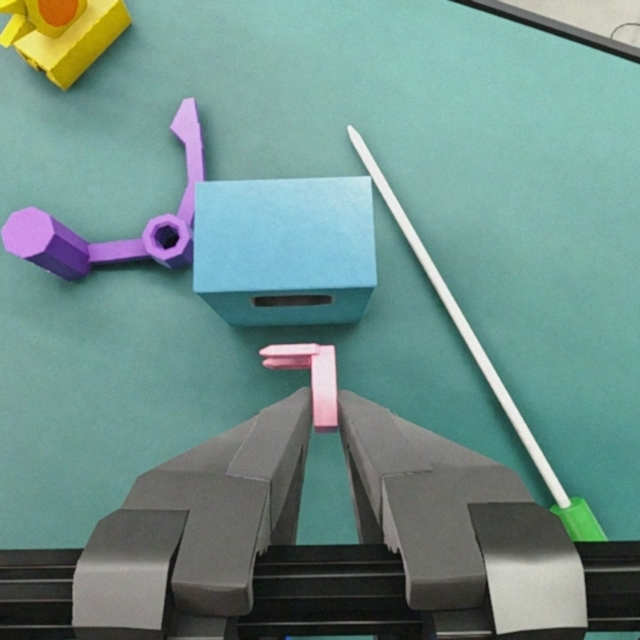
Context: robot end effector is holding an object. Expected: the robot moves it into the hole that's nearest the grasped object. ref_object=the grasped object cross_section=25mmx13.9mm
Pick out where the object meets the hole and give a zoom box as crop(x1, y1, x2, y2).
crop(230, 280, 380, 430)
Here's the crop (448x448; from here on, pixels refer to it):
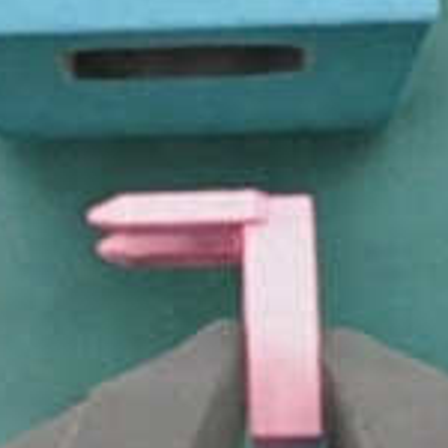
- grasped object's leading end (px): (202,216)
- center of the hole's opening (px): (185,62)
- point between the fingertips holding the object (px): (282,353)
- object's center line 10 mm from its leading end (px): (204,298)
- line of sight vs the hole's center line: 76.5°
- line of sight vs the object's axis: 66.9°
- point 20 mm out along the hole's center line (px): (189,237)
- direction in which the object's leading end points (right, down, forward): [-0.04, -0.89, 0.45]
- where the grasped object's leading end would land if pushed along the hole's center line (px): (199,76)

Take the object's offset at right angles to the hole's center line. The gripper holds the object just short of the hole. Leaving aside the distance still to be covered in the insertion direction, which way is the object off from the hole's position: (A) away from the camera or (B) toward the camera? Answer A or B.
A

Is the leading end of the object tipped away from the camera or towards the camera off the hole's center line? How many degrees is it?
away, 15.6°

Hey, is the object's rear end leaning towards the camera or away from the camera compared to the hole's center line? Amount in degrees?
towards, 15.6°

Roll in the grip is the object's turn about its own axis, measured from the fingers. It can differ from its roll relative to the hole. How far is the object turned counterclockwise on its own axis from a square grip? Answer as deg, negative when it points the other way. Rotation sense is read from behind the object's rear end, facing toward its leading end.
-0.3
